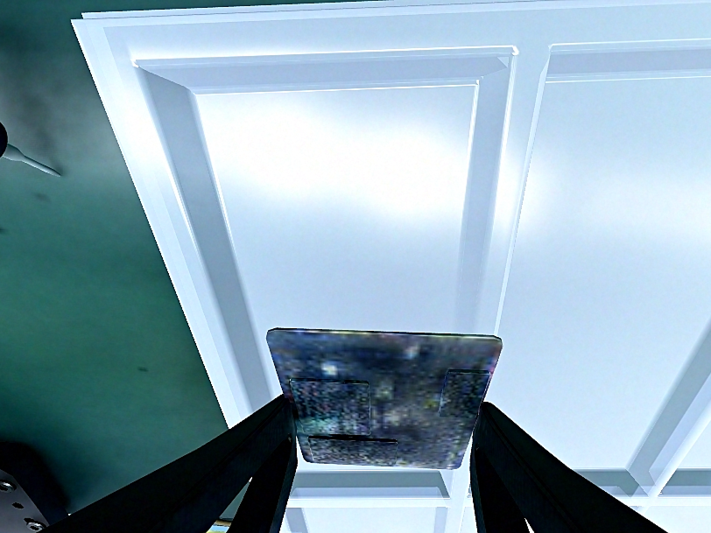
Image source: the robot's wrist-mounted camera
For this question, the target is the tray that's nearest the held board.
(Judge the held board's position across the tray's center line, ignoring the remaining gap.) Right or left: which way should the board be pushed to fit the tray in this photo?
It should be pushed to the left.
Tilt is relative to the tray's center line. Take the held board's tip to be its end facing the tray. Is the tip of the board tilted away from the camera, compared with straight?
No
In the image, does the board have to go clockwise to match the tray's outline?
No.
